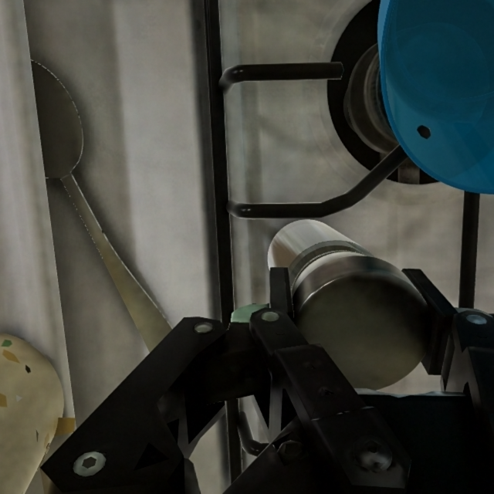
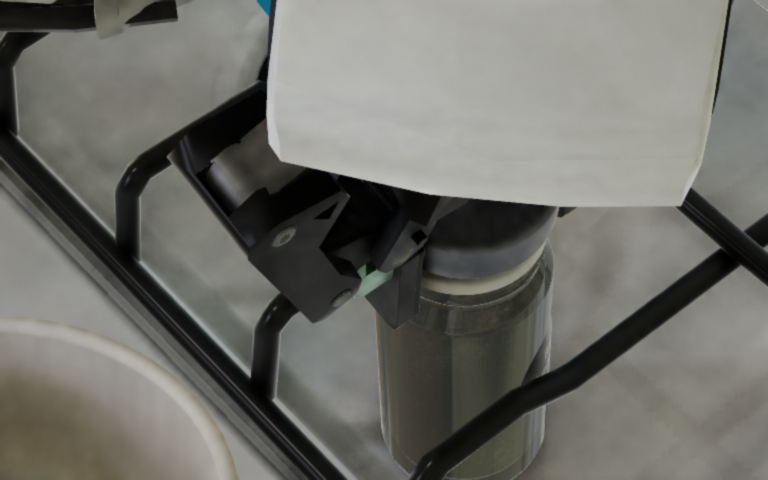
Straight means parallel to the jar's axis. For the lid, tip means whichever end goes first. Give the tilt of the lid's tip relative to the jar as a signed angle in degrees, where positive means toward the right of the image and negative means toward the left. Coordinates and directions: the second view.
-4°

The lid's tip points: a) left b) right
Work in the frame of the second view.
a

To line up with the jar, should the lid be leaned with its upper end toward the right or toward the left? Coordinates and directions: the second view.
Its upper end should be leaned toward the left.

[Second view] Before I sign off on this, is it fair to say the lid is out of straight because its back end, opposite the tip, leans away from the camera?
No
